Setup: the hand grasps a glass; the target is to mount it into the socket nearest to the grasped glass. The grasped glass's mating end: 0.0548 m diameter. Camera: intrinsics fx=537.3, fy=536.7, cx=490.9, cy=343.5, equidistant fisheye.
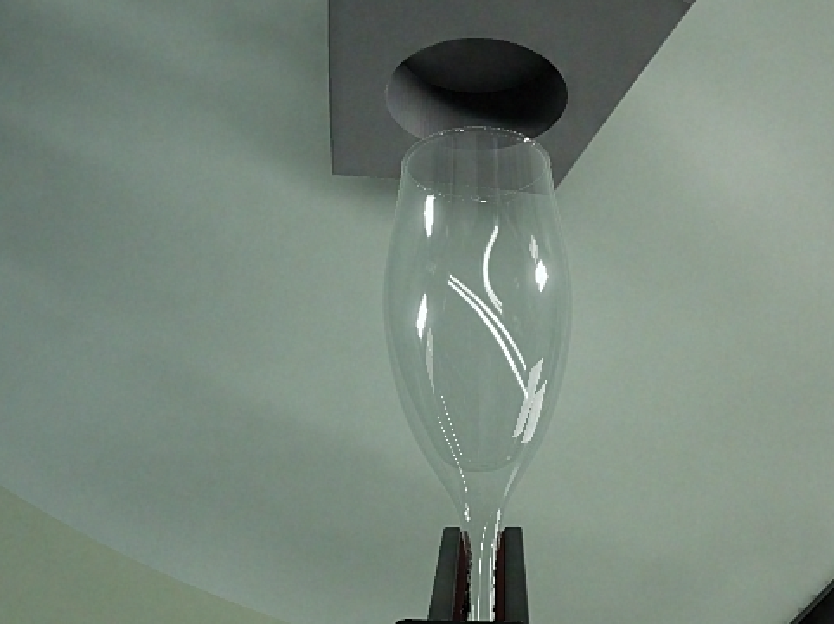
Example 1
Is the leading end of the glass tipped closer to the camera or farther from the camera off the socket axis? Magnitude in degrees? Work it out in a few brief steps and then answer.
If it were straight, the glass would be seen about 58° from end-on
It's seen about 60° from end-on
Its tail end leans 60 - 58 = 2° farther from the camera, so its leading end points closer to the camera
=> closer, 2 deg
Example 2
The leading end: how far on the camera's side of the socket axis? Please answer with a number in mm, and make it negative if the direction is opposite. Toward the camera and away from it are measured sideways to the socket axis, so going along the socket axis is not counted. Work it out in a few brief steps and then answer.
Leading end at (476, 165), socket at (476, 101)
Gap along the axis ≈ 17.8 mm
Pushed straight in, it lands at (476, 123)
Its miss has a component of 22.4 px farther from the camera
Scale that way ≈ 1.76 px/mm
Offset = 22.4 / 1.76 = 12.7 mm
=> -12.7
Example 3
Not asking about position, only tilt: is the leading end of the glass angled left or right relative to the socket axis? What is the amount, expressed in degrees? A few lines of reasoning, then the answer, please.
Leading end at (476, 165)
50 mm back along its center line: (476, 310)
If it were straight, that would be at (475, 308)
The difference has a component of 1.4 px right
At about 3.32 px/mm, that's 1.4 / 3.32 = 0.4 mm
Its tail end leans asin(0.4 / 50) = 0° that way
=> 0 deg
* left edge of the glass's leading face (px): (402, 167)
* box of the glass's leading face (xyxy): [402, 125, 550, 197]
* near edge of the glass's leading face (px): (476, 125)
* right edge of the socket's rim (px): (566, 103)
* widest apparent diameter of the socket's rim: 182 px
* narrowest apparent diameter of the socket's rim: 112 px
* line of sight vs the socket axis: 51 deg
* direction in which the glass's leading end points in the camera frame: [-0.01, -0.98, 0.18]
